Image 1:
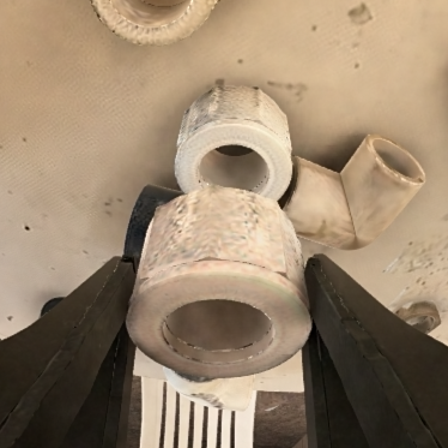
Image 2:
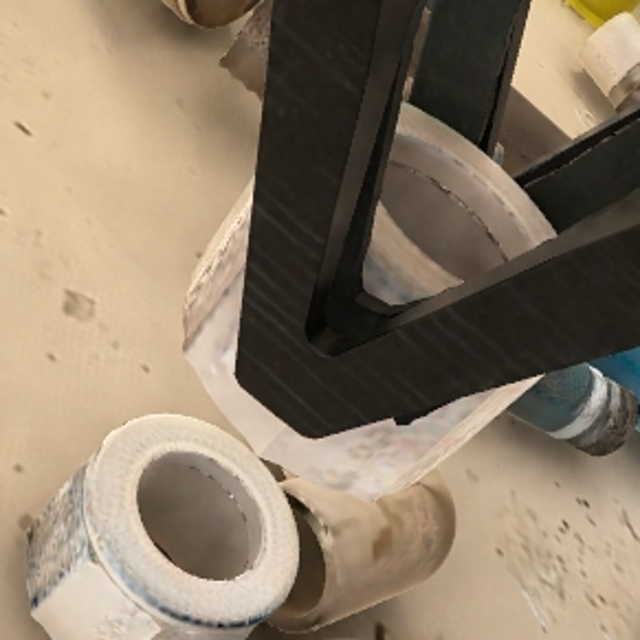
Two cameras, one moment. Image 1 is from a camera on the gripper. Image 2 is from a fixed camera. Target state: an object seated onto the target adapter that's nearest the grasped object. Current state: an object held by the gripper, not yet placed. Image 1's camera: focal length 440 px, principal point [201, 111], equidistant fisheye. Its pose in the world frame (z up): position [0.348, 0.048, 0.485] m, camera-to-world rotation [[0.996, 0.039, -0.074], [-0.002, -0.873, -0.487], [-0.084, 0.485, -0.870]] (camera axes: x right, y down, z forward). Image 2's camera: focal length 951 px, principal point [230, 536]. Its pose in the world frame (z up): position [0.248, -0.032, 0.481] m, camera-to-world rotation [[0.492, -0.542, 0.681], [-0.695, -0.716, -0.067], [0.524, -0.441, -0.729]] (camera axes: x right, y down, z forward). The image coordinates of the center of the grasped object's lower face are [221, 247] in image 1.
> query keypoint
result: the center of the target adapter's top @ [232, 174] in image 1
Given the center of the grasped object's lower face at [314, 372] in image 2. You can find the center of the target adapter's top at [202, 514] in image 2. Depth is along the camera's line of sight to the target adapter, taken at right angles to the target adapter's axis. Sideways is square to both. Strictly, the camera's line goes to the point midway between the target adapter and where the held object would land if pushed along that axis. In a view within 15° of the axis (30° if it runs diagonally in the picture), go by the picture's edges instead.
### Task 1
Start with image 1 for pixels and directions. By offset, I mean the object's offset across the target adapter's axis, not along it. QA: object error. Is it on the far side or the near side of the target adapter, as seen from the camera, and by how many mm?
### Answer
Near side, 4 mm
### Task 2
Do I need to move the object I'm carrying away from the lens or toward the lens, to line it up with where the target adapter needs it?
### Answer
I need to move it away from the lens.
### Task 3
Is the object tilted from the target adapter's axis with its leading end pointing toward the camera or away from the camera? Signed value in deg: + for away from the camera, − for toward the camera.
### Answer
4
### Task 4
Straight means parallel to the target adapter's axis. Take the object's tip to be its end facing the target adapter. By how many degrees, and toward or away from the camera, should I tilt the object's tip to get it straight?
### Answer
4 degrees, toward the camera.
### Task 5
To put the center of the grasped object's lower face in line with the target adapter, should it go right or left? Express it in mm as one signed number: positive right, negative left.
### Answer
2
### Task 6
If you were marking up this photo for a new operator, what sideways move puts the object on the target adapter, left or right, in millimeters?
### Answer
Right, 2 mm
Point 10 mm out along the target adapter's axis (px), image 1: [231, 194]
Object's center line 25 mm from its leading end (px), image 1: [218, 327]
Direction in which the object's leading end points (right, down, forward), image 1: [0.06, -0.43, 0.90]
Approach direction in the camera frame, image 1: [0.08, -0.49, 0.87]
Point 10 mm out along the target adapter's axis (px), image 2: [236, 483]
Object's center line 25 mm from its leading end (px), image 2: [443, 226]
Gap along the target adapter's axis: 36 mm
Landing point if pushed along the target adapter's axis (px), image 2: [177, 503]
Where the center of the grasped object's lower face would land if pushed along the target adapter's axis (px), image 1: [226, 164]
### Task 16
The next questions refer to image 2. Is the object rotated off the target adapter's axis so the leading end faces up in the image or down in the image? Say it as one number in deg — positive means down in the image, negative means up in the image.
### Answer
4
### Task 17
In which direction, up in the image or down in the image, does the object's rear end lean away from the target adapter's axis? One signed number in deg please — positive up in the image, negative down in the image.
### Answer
4
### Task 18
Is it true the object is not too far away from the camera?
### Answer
Yes
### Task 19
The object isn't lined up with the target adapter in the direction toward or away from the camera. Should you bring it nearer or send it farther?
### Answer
Farther
